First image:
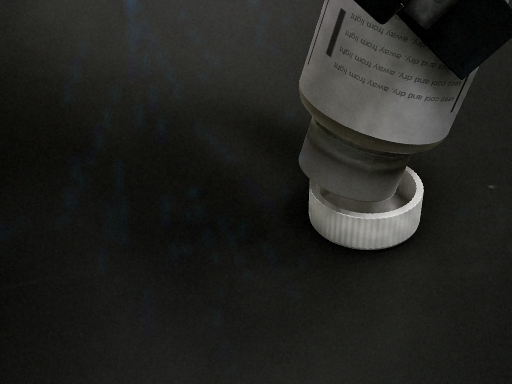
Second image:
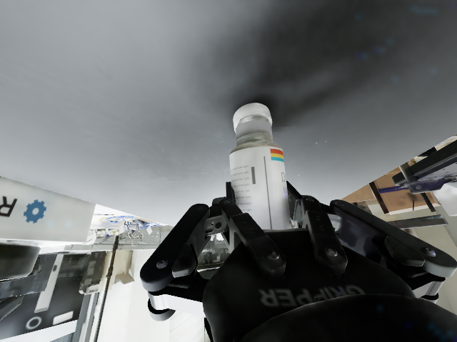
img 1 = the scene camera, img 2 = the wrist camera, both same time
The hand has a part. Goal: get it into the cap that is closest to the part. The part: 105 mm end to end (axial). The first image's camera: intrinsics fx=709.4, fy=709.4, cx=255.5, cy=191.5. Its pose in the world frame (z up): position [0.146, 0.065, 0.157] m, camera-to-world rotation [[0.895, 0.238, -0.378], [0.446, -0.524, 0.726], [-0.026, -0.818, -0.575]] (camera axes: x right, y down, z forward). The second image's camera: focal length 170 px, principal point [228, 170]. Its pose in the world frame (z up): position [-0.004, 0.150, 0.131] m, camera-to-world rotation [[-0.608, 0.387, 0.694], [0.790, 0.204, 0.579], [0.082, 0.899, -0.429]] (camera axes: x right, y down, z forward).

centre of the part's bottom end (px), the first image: [347, 171]
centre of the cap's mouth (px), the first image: [366, 183]
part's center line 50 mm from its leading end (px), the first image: [400, 36]
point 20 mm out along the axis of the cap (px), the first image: [369, 134]
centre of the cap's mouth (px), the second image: [253, 127]
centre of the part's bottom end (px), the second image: [253, 128]
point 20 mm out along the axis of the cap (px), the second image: [256, 143]
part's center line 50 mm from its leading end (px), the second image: [257, 178]
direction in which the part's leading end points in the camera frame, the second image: [-0.06, -0.98, 0.16]
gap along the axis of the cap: 7.6 mm
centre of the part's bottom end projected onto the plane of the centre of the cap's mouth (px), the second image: [252, 122]
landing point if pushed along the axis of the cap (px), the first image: [346, 190]

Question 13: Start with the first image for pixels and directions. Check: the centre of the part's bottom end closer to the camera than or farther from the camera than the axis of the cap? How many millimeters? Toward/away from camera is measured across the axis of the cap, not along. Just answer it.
closer, 4.7 mm

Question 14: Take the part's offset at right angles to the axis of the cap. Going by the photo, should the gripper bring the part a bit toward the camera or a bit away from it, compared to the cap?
A bit away from the camera, 4.7 mm.

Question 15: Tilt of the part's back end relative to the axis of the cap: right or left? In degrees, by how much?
right, 16 deg

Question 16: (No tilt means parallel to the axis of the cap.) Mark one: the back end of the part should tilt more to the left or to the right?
left

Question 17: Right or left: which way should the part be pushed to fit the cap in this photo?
It should be pushed to the right.

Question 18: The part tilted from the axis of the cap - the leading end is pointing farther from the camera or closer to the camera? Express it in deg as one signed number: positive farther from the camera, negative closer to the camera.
-5

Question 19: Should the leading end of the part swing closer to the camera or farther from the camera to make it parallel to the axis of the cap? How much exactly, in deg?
farther, 5 deg
